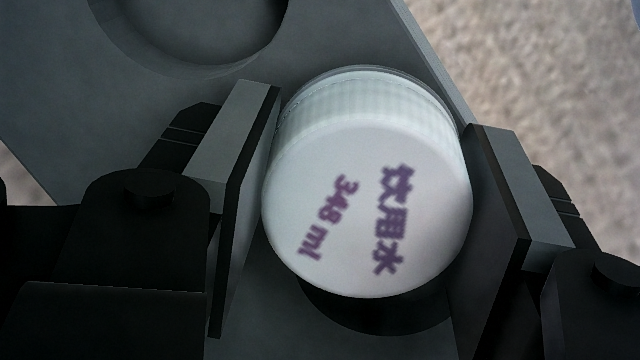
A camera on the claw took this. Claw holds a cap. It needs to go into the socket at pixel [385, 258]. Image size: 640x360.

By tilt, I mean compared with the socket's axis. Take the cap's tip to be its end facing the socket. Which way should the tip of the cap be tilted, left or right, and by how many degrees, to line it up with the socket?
Right, 2 degrees

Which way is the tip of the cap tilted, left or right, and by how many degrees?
Left, 2 degrees

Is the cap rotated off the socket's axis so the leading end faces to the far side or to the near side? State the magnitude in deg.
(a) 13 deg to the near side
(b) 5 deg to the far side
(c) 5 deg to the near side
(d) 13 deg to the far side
c

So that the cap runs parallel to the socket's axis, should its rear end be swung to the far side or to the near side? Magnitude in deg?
5 deg to the near side

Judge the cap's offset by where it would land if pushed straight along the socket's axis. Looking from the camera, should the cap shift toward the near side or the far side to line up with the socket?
Far side
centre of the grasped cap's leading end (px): (364, 155)
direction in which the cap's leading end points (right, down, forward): [0.07, -0.47, 0.88]
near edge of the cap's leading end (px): (369, 64)
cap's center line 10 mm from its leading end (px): (363, 183)
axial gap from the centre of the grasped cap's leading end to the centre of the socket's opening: 0.004 m
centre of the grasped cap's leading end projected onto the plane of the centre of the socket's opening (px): (365, 147)
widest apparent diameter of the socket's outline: 189 px
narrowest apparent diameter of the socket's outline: 164 px
